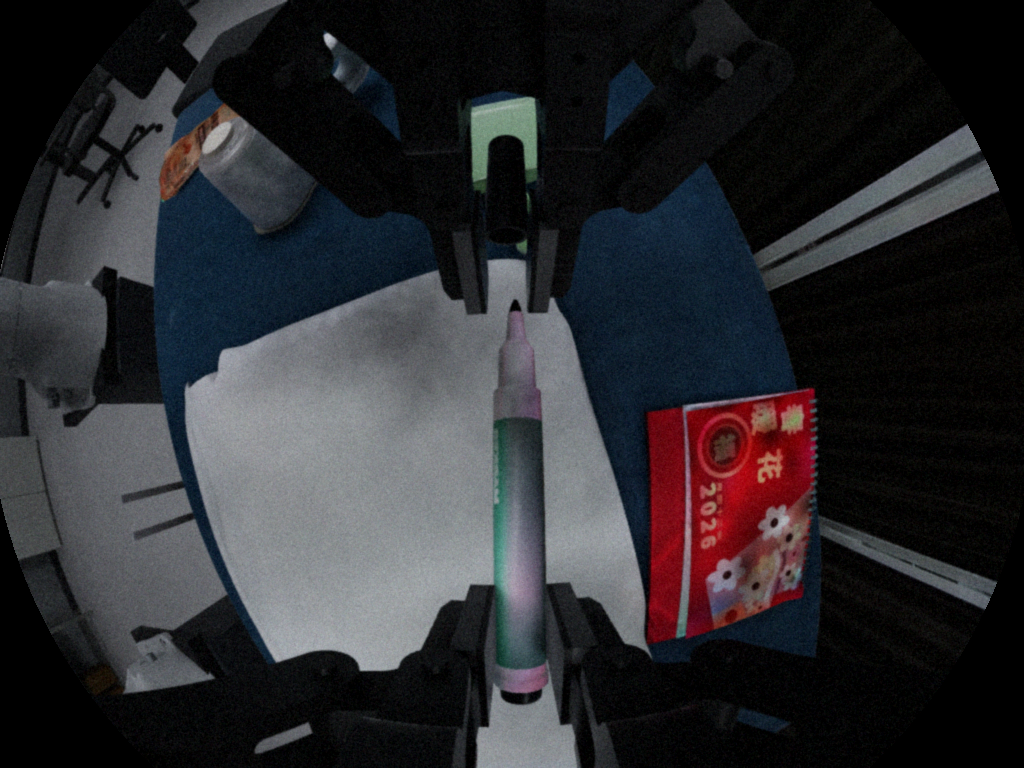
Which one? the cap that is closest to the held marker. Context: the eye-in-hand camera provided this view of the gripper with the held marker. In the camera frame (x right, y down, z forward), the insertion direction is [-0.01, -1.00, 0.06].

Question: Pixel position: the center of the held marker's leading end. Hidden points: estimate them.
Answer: (515, 300)
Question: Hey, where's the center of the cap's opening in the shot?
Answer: (506, 236)
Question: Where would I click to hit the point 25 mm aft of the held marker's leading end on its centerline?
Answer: (516, 365)
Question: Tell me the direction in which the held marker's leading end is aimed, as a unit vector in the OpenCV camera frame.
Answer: [-0.01, -0.93, 0.35]
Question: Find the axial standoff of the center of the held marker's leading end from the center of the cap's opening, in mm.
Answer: 22.4
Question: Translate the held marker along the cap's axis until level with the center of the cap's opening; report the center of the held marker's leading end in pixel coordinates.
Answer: (514, 242)
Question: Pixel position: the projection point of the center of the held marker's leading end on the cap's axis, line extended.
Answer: (506, 295)
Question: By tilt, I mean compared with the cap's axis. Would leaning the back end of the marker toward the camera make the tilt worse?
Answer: Yes
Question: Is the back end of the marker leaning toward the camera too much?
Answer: Yes
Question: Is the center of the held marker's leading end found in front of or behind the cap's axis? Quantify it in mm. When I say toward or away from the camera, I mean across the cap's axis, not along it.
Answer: 5.8 mm behind
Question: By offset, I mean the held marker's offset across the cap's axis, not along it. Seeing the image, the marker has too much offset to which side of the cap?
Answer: The right
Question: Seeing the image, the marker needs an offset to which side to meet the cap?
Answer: The left
